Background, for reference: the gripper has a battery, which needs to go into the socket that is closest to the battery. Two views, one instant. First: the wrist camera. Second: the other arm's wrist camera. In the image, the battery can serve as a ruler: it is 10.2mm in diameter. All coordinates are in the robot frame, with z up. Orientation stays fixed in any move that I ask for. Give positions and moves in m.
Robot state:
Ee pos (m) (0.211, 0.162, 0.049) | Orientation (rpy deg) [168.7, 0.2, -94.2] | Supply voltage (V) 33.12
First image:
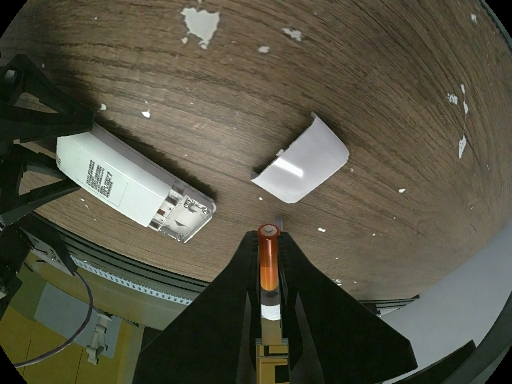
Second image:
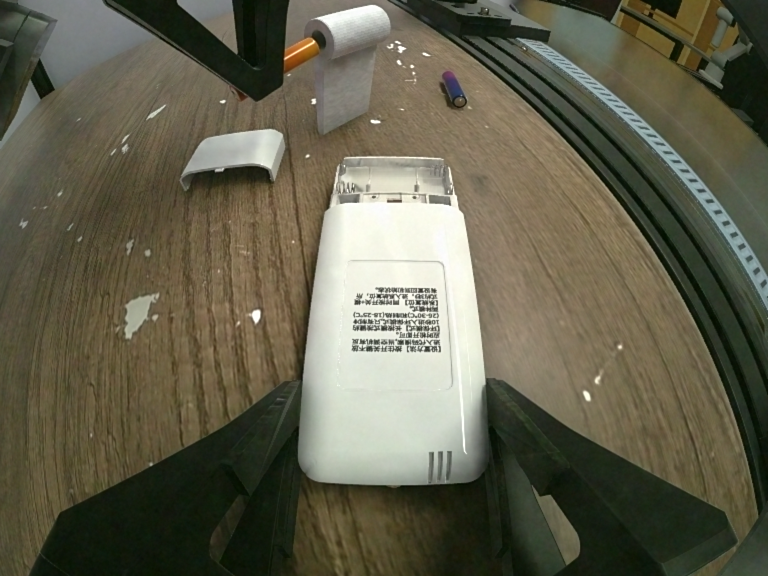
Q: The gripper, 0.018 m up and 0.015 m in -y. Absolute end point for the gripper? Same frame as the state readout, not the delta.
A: (0.211, 0.147, 0.067)
